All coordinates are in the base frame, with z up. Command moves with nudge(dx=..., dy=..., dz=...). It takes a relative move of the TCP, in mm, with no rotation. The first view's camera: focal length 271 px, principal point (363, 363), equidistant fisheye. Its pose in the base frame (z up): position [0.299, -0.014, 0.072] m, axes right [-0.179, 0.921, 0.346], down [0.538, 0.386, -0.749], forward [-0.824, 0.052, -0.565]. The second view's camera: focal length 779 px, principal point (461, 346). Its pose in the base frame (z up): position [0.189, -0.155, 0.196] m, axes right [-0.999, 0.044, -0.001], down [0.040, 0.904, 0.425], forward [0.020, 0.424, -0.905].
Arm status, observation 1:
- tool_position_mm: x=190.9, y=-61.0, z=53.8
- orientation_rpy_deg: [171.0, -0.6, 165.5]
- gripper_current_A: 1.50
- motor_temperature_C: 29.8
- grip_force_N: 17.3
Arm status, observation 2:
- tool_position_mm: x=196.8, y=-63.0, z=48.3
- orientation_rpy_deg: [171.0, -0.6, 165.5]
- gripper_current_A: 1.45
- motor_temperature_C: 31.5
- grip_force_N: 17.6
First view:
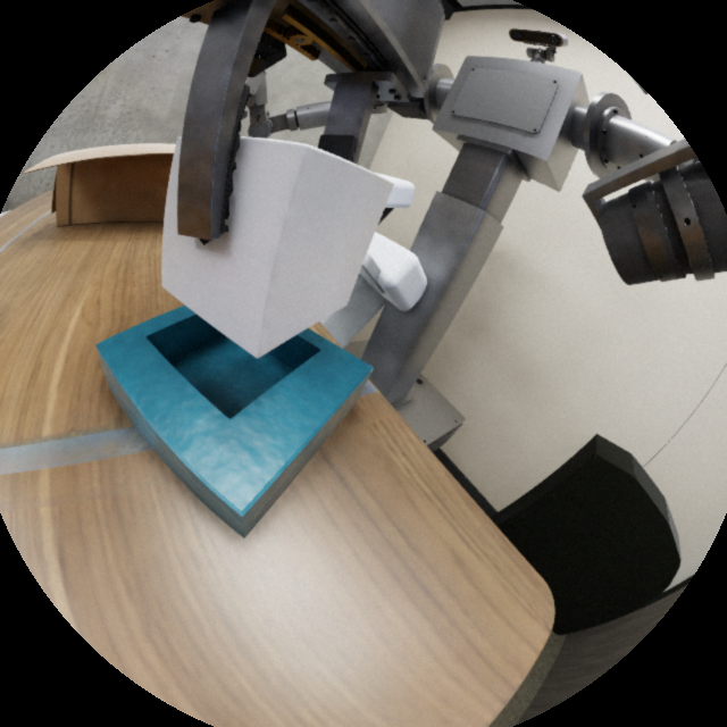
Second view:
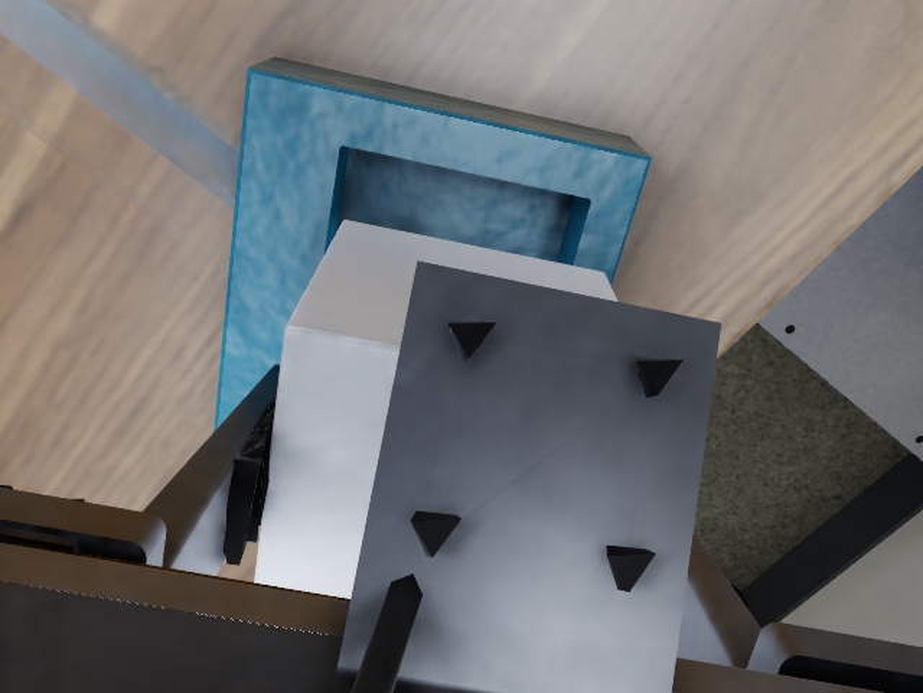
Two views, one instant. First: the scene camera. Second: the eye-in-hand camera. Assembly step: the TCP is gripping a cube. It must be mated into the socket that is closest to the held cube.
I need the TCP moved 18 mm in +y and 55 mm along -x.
nudge(dx=-55.0, dy=18.0, dz=0.0)
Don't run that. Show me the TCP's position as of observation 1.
x=190.9, y=-61.0, z=53.8
